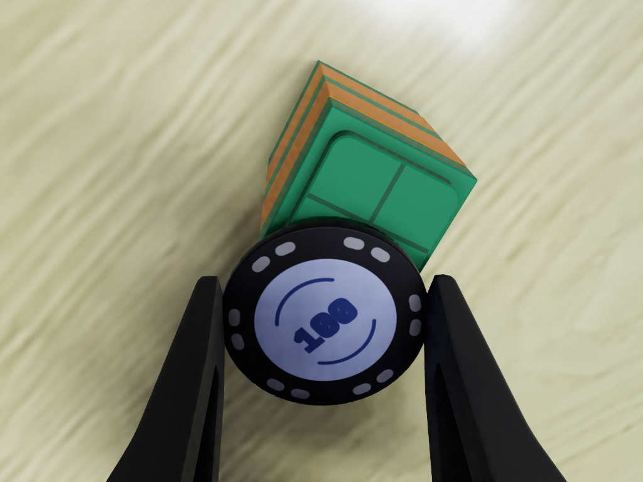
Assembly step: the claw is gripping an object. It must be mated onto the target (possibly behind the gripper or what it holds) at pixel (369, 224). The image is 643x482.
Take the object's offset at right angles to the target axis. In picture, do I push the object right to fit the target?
Yes
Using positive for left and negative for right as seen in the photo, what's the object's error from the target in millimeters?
+11.4 mm
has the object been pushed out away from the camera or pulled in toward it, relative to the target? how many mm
pushed out away from the camera, 16.2 mm
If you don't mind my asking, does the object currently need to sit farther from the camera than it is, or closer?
closer
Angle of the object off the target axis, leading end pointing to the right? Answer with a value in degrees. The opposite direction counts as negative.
1
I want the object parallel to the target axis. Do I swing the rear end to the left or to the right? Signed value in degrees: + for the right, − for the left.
1
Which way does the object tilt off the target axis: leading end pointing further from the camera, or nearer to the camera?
nearer
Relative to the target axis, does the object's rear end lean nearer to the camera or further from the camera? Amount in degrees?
further, 3°
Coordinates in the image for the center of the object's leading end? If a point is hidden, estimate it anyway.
(324, 313)
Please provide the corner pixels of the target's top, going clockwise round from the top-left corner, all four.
(339, 129), (467, 193), (395, 308), (273, 253)
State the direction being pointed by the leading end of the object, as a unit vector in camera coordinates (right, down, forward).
[-0.04, -0.42, 0.91]
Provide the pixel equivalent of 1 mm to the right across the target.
5.4
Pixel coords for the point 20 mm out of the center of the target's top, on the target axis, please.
(382, 268)
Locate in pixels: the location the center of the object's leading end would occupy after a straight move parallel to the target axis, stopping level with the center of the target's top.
(324, 310)
